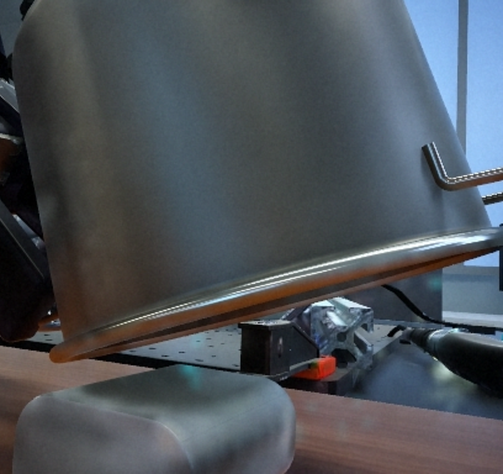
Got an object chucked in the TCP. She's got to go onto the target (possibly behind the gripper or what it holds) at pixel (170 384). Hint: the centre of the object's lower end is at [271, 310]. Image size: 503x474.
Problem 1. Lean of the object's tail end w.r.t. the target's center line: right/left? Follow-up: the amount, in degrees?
18° left
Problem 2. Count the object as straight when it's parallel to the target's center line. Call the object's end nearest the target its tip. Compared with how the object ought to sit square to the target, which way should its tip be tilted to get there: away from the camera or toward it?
Away from the camera
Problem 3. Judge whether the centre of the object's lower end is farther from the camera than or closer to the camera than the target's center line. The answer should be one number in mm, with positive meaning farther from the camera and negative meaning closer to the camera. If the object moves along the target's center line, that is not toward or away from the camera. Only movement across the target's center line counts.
8.5
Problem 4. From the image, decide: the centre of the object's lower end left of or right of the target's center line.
right
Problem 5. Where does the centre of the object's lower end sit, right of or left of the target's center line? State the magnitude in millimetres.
20.8 mm right
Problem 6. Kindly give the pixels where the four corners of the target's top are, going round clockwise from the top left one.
[31, 391], [171, 362], [280, 379], [169, 422]
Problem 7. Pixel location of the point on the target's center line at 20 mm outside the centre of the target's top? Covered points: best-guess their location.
[176, 287]
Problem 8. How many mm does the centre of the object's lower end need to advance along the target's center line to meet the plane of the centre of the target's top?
16.0 mm
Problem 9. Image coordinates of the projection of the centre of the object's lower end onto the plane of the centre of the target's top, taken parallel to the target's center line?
[268, 383]
